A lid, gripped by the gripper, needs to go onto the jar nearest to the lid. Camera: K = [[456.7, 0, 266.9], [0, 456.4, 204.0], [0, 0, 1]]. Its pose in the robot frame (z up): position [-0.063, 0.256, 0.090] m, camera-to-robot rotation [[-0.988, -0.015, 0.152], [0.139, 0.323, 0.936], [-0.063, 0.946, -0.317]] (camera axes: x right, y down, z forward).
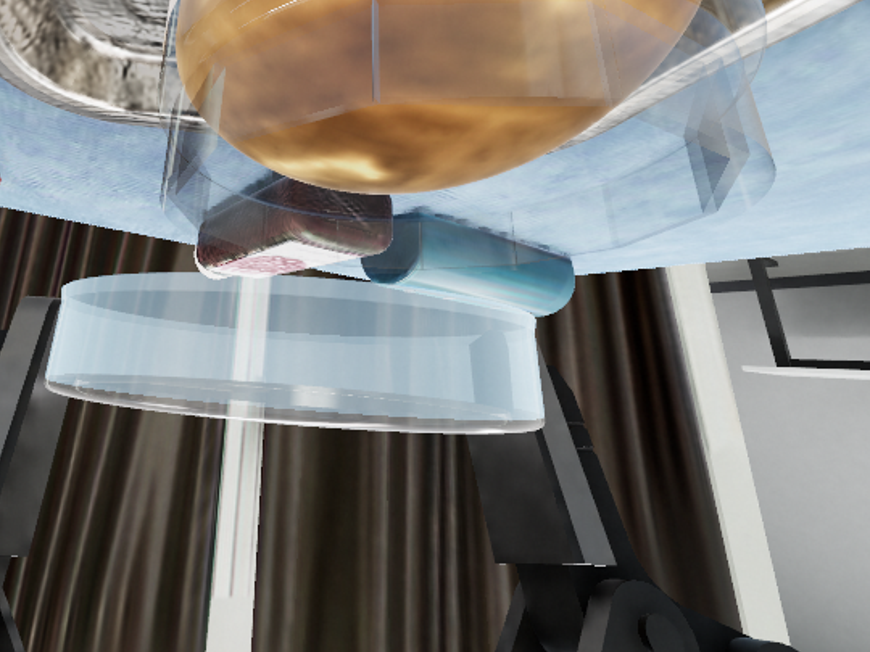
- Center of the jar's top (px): (409, 224)
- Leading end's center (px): (290, 316)
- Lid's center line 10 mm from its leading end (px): (287, 370)
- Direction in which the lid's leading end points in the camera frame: [0.07, -0.94, 0.34]
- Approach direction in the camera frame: [0.06, -0.95, 0.32]
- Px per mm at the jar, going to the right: 6.5
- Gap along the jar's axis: 13.7 mm
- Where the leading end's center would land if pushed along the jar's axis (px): (293, 248)
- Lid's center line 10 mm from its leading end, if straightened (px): (287, 370)
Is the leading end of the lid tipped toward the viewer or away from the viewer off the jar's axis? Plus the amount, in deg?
1.2° away
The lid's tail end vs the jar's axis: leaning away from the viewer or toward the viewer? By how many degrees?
1.2° toward
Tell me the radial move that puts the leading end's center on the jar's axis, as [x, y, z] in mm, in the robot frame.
[-20.2, -19.1, 0.0]
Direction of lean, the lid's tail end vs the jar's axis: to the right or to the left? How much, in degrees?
0.2° left
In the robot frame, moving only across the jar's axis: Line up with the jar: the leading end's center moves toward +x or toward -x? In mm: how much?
20.2 mm -x
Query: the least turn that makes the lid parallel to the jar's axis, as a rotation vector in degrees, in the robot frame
[-1, 0, 0]
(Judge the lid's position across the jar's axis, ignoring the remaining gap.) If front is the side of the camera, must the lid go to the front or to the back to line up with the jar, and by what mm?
To the front, 18.8 mm.
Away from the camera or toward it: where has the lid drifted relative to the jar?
Away from it
